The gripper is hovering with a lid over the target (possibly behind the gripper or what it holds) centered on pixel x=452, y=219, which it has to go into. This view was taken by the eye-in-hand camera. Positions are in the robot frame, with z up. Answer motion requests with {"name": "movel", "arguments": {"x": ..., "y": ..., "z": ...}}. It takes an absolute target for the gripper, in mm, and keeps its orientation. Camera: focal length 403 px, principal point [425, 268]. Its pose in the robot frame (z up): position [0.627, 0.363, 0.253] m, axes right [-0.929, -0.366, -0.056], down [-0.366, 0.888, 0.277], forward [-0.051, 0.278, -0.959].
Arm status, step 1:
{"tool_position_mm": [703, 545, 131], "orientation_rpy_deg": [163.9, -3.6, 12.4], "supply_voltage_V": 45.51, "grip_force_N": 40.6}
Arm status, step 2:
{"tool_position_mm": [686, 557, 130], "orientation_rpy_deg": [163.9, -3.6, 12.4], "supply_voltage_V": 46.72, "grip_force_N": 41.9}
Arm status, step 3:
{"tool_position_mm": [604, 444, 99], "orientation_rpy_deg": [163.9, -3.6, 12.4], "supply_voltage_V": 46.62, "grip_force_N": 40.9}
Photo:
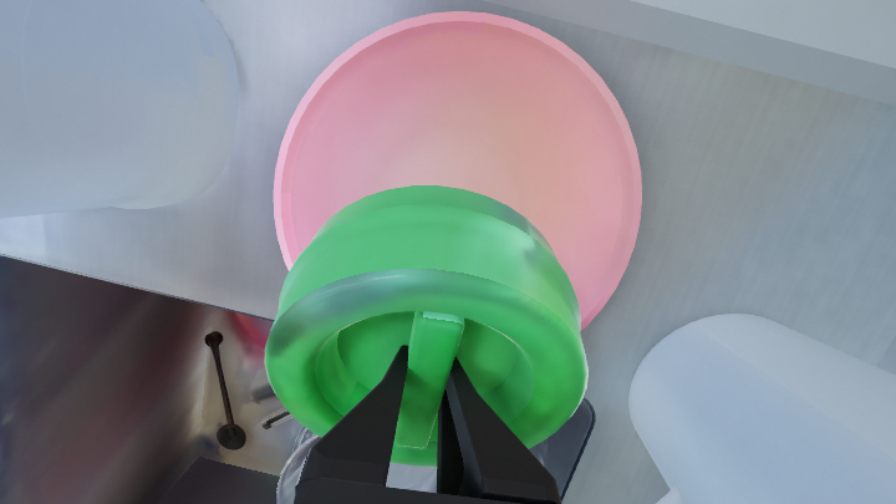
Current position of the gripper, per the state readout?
[604, 444, 99]
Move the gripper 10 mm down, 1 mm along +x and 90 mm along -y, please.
{"name": "movel", "arguments": {"x": 605, "y": 354, "z": 89}}
